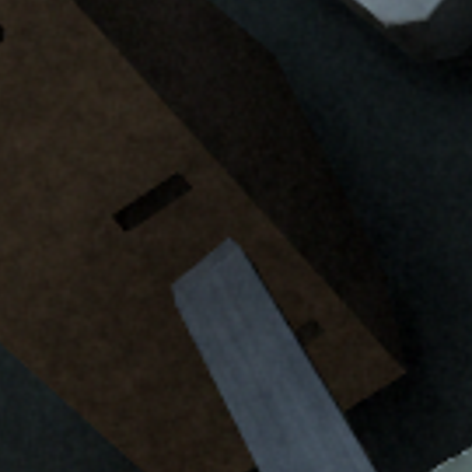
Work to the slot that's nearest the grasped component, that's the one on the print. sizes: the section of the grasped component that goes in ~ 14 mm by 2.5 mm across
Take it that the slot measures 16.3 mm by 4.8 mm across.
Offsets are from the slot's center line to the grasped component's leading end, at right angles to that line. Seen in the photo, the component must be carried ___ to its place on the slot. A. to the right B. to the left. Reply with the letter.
B
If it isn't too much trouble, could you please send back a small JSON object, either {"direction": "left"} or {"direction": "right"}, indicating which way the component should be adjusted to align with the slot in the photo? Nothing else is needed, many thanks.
{"direction": "left"}
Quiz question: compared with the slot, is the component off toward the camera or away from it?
Toward it
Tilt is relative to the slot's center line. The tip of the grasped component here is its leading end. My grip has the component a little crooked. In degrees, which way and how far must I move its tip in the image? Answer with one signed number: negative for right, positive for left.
-14°
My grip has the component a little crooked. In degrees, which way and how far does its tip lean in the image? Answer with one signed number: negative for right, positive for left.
14°
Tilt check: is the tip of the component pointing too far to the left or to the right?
left
